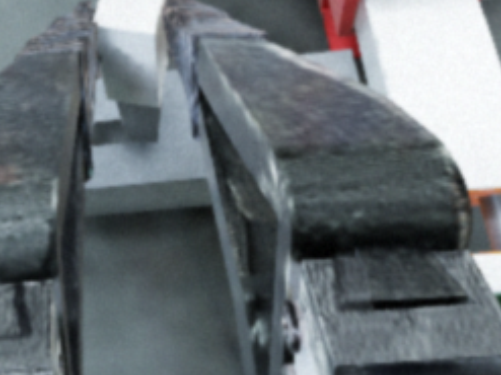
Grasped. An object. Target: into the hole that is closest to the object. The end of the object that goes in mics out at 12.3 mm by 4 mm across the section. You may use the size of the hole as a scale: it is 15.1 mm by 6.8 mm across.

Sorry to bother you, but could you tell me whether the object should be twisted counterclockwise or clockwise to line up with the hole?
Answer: Counterclockwise

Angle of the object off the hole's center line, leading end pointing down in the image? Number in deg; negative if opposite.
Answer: 8

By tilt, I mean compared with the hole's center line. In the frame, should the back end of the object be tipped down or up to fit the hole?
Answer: down

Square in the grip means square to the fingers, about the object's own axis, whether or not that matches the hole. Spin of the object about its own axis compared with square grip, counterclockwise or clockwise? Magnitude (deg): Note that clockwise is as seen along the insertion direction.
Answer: clockwise, 15°

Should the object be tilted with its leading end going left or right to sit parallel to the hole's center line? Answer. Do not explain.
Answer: right

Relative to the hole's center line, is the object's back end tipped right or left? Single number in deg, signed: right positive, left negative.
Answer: 7

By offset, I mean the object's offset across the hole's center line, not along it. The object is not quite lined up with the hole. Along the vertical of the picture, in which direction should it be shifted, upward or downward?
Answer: Upward

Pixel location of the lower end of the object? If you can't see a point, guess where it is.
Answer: (143, 133)

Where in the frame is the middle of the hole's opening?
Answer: (116, 131)

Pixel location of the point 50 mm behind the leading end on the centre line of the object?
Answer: (133, 43)

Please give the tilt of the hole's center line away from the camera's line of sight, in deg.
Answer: 18°

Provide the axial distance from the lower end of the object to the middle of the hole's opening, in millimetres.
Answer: 2.1 mm

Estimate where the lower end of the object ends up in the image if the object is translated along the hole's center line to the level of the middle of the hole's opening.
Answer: (144, 135)
